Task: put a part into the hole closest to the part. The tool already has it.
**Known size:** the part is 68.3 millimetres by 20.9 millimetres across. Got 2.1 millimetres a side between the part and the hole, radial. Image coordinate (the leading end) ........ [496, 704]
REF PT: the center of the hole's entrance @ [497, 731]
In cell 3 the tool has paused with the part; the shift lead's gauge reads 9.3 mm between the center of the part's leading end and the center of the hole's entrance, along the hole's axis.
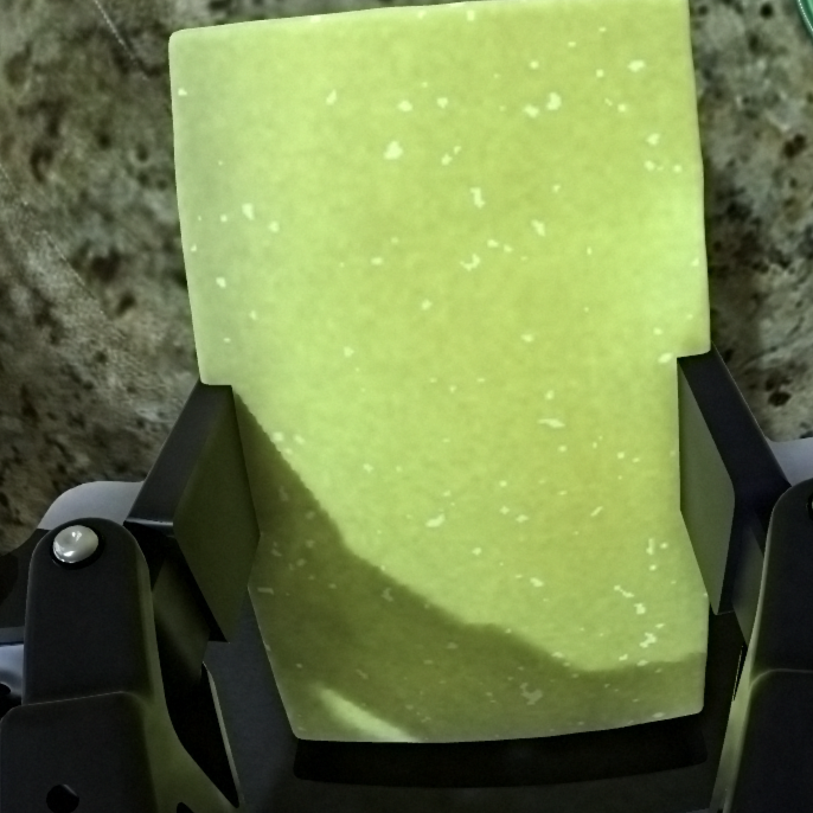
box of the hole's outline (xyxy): [290, 662, 711, 779]
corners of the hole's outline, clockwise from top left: [311, 677], [681, 662], [711, 763], [290, 779]
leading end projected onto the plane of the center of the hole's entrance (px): [499, 730]
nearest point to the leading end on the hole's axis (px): [494, 706]
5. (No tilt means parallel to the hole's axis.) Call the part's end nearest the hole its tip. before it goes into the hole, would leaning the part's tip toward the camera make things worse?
yes
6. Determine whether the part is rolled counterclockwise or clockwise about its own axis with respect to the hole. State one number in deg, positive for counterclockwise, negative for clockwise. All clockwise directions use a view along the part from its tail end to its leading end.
1
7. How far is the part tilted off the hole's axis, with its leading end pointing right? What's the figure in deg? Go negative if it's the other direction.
1
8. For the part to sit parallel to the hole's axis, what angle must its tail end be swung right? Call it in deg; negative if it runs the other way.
1
